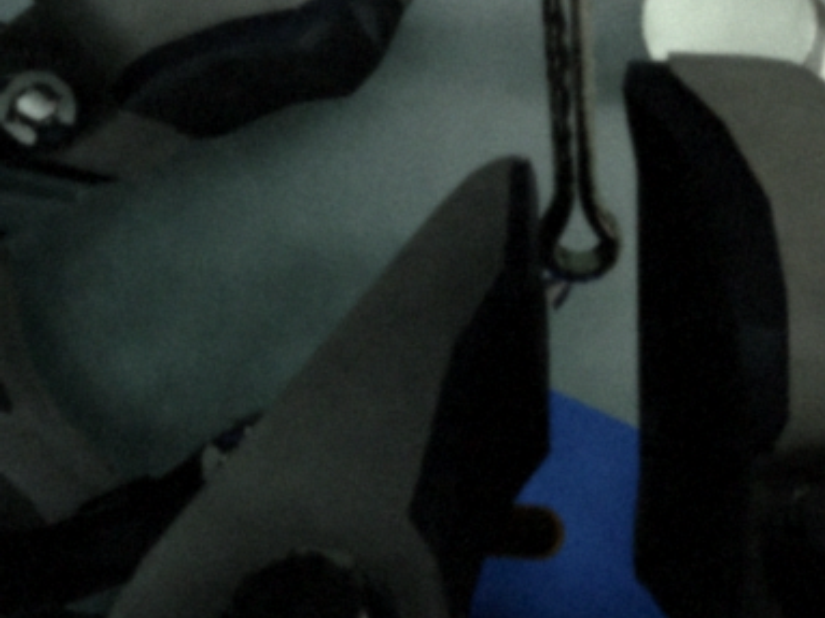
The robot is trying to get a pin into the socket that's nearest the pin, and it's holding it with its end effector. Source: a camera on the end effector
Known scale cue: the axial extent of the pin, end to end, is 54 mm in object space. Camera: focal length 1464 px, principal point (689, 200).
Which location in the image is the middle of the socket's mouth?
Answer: (504, 529)
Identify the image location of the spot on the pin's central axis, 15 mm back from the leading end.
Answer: (573, 132)
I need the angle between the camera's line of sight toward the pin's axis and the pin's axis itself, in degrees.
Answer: 55
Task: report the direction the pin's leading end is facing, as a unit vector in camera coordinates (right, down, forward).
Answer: [0.00, 0.85, 0.53]
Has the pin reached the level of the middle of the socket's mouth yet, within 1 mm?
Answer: No
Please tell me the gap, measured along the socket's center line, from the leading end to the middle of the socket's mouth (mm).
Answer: 33.5
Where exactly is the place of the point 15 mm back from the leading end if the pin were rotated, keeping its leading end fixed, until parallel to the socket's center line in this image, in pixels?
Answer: (603, 135)
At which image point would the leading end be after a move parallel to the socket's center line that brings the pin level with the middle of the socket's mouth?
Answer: (539, 544)
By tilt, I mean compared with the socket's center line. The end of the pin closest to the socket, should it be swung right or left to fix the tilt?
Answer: It should be swung left.
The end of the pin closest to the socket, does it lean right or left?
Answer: It leans right.
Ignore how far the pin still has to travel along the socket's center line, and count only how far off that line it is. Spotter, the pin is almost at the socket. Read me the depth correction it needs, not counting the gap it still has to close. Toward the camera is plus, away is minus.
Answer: -1.4 mm
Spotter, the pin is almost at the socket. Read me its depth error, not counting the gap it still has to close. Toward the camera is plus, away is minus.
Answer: +1.4 mm
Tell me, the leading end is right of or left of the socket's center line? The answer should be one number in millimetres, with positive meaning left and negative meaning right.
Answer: -3.7
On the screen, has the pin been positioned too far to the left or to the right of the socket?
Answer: It has been positioned too far to the right.
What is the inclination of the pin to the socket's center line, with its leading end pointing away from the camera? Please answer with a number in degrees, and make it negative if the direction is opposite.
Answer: -1
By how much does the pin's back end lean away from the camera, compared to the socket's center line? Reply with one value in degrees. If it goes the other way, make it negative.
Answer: +1
